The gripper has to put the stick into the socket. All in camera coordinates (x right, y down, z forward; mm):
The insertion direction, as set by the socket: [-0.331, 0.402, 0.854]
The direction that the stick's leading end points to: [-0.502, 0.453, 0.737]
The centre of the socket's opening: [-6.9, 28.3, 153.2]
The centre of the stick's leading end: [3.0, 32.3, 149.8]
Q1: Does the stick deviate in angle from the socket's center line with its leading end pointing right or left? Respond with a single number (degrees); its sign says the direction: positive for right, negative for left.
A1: -11
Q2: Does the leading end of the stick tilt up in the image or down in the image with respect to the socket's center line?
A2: down
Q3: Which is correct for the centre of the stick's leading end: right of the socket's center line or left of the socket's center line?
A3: right
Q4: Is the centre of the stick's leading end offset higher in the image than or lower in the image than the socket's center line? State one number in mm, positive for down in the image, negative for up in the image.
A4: 5.1
